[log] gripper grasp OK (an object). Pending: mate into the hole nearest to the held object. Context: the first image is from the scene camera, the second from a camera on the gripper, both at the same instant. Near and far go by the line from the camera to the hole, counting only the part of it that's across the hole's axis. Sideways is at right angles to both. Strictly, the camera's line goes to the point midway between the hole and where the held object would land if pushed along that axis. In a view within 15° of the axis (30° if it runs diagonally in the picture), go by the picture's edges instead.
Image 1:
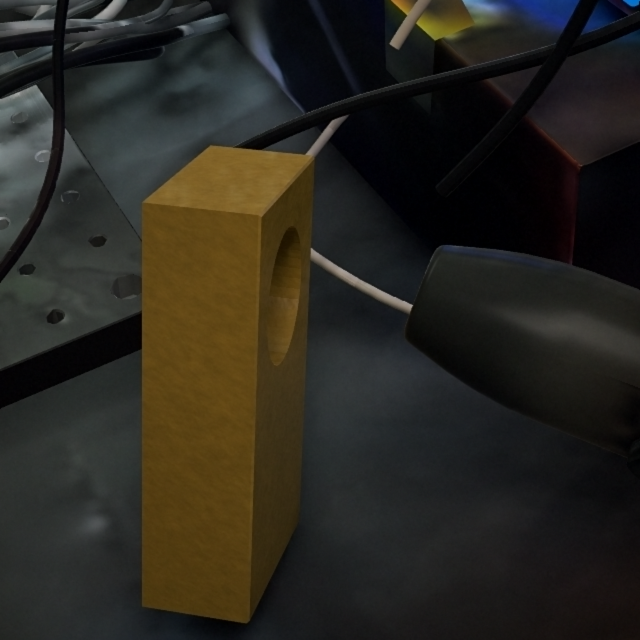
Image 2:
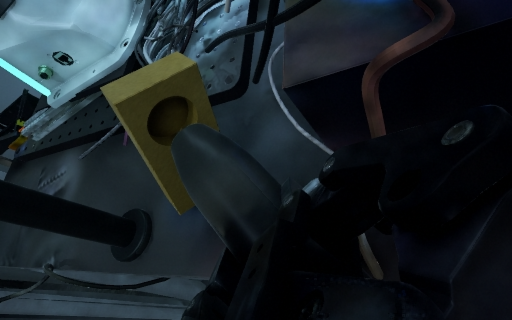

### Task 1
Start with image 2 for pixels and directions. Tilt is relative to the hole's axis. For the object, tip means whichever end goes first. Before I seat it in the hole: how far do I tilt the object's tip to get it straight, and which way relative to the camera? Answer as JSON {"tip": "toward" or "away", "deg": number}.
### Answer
{"tip": "away", "deg": 14.7}
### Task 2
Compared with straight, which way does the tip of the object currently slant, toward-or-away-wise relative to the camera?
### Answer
Toward the camera
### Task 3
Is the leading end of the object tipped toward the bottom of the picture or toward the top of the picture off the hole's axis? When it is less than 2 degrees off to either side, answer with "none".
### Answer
up
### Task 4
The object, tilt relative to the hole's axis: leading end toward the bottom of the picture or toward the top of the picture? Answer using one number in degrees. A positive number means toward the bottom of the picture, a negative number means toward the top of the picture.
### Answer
-4.9
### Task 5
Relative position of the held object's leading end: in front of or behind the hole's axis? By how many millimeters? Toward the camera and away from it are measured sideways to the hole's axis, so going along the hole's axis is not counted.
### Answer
in front, 7.9 mm
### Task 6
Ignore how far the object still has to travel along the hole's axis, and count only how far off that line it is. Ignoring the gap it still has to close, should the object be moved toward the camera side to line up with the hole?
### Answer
No
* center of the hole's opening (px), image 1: (284,295)
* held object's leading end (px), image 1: (419,290)
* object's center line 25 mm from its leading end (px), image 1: (515,327)
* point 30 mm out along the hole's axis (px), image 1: (401,309)
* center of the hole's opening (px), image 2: (173,121)
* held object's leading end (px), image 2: (189,139)
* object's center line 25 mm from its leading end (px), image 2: (214,168)
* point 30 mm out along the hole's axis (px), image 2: (195,141)
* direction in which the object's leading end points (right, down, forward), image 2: [-0.63, -0.65, 0.44]
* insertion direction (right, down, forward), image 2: [-0.60, -0.48, 0.64]
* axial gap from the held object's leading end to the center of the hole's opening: 34.7 mm
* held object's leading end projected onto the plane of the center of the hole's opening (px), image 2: (164,116)
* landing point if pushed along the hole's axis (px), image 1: (282,274)
